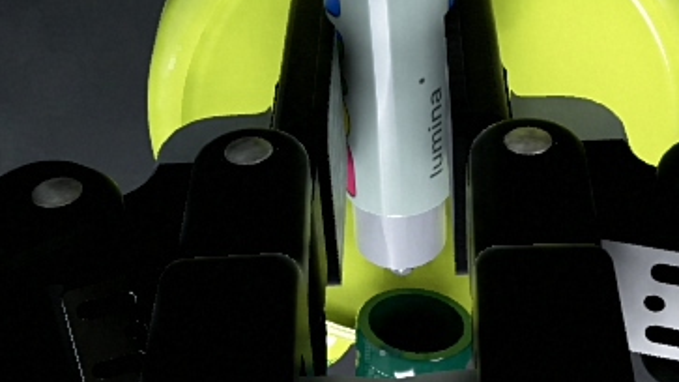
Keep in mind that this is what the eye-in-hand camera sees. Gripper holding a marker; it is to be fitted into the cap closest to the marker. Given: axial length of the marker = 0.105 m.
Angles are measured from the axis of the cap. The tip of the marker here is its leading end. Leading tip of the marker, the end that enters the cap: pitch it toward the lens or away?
Toward the lens
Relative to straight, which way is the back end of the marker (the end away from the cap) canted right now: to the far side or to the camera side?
Camera side
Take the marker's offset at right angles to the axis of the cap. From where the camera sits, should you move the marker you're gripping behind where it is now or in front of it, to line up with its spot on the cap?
In front
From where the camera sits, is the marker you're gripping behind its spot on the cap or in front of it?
Behind
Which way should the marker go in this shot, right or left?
It should go right.
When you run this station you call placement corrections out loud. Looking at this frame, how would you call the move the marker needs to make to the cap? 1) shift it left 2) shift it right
2
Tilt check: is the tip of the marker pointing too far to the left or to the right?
right
